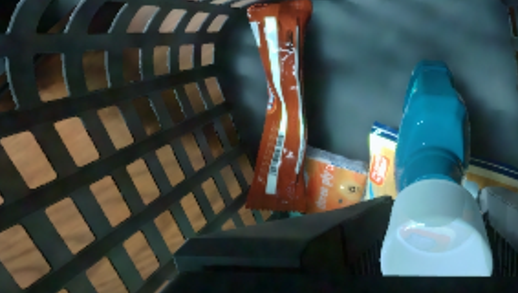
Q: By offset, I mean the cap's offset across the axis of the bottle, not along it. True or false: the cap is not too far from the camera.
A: True
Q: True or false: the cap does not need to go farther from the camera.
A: False
